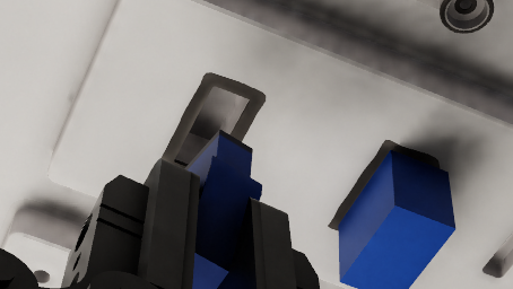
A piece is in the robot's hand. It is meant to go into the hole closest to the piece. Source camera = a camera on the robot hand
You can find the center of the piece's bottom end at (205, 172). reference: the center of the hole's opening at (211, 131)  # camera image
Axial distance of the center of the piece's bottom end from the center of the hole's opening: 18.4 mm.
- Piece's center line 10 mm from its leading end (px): (200, 210)
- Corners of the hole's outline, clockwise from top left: (213, 84), (251, 99), (208, 175), (172, 161)
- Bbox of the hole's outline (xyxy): [172, 84, 251, 175]
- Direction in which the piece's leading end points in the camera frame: [0.12, -0.66, 0.74]
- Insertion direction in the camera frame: [0.11, -0.66, 0.74]
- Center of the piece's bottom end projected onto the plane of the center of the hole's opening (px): (213, 110)
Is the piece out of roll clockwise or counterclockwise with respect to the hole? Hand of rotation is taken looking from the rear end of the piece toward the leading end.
Clockwise
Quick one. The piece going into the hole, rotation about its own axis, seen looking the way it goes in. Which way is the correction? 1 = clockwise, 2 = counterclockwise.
2
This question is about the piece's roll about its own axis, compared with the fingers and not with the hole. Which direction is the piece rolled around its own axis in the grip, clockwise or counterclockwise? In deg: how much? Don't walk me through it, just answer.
8° clockwise
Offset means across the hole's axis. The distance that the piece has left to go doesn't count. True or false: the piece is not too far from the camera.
True
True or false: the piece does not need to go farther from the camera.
False
